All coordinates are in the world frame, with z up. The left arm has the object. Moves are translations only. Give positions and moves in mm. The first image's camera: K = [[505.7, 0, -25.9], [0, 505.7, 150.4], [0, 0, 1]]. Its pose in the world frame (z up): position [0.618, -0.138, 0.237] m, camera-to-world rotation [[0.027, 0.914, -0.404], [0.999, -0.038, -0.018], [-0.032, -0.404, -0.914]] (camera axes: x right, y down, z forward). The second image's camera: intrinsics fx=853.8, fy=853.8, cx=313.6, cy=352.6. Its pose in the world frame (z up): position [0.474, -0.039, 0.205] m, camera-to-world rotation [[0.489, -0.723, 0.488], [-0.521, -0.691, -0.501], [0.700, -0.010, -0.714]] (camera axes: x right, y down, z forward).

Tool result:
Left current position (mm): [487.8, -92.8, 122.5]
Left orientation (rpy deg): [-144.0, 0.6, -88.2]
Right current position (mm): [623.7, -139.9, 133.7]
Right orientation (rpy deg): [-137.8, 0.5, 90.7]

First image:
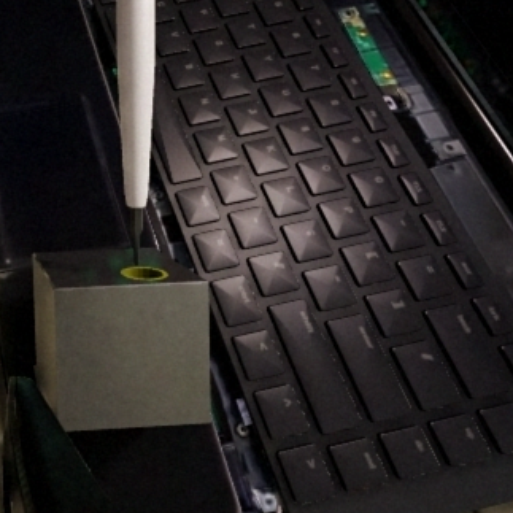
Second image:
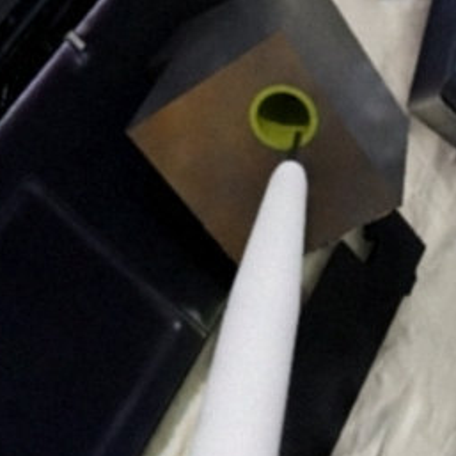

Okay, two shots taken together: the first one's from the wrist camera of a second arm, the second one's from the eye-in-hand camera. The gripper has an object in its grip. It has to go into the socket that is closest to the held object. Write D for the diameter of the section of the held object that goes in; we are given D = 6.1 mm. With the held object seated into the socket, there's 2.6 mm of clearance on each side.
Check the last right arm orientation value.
[-137.8, 0.5, 90.7]
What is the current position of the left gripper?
[487.8, -92.8, 122.5]
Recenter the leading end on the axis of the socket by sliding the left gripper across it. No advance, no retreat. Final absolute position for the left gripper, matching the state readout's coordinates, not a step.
[486.7, -89.8, 120.3]
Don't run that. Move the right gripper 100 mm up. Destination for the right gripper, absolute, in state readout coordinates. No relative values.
[623.7, -139.9, 233.7]
